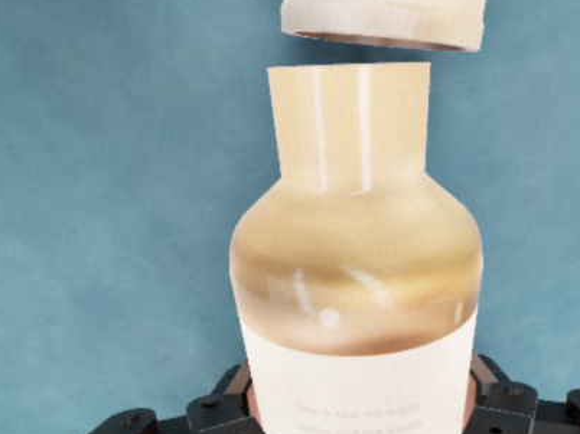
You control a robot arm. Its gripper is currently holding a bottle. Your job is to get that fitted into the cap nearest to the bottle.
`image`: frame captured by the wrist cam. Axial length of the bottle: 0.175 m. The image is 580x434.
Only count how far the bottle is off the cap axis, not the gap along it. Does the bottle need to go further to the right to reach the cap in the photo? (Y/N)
Y

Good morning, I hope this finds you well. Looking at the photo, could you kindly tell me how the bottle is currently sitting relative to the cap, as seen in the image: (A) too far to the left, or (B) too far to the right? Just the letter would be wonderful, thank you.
A

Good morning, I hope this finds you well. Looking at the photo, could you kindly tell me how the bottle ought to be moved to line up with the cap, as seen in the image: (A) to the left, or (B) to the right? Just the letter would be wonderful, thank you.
B

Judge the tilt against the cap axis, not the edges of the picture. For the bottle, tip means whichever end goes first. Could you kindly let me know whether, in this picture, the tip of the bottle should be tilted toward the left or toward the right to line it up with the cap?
The tip should be tilted toward the right.

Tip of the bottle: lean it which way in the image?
Right

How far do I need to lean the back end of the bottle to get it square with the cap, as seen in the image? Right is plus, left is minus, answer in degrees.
-6°
